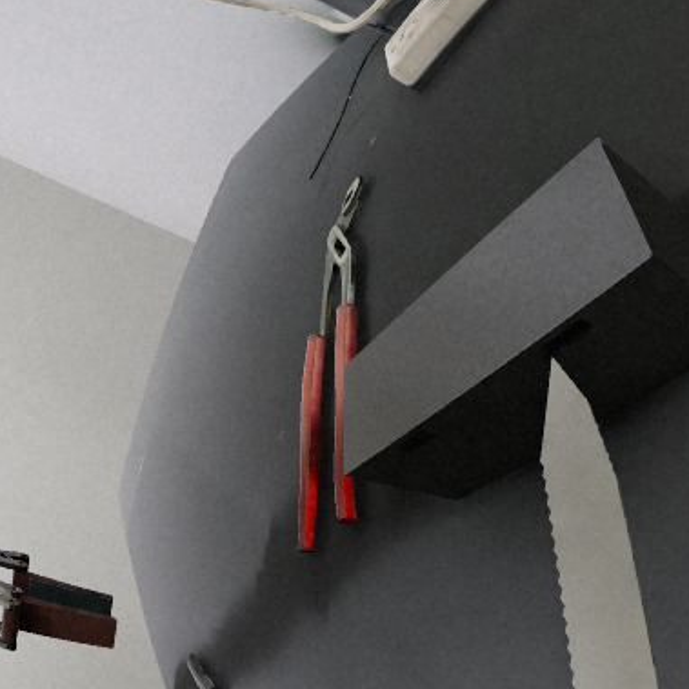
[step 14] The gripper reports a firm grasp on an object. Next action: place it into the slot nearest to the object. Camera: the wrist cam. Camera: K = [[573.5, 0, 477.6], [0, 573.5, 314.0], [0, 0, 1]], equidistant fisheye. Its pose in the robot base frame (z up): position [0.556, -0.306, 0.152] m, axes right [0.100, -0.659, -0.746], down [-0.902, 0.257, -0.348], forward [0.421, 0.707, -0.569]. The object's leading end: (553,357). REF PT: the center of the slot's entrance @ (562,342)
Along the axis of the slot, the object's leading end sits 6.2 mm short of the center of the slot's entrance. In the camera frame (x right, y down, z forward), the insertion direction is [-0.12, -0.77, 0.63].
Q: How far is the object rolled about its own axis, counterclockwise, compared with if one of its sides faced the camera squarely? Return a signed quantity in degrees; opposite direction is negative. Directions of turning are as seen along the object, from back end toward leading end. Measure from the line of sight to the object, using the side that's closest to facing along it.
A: +22
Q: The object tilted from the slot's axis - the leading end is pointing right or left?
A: right
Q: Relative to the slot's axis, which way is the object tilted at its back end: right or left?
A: left
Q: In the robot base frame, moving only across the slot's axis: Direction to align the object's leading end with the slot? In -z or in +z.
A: -z
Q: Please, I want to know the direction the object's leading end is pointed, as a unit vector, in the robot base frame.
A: [0.94, 0.34, -0.07]
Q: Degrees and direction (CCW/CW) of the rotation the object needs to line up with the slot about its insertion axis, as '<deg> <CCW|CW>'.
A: 15 CCW
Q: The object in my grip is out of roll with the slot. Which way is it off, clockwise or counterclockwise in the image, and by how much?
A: Clockwise, by 15°.
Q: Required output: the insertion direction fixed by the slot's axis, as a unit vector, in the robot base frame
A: [0.95, 0.32, 0.00]
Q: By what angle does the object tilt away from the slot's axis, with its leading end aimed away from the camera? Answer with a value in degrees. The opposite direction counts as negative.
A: +4
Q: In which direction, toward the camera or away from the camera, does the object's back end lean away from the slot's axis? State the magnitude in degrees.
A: toward, 4°
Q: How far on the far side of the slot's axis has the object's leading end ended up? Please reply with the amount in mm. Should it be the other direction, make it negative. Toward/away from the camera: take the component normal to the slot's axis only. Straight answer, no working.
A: -3.7
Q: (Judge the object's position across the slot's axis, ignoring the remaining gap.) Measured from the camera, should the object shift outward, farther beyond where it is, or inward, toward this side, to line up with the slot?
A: Outward
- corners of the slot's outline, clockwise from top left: (528,356), (581,318), (597,327), (544,363)
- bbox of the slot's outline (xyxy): [528, 318, 597, 363]
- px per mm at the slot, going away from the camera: 2.3
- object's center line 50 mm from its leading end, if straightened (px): (599,564)
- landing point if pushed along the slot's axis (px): (548,336)
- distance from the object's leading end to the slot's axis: 4.8 mm
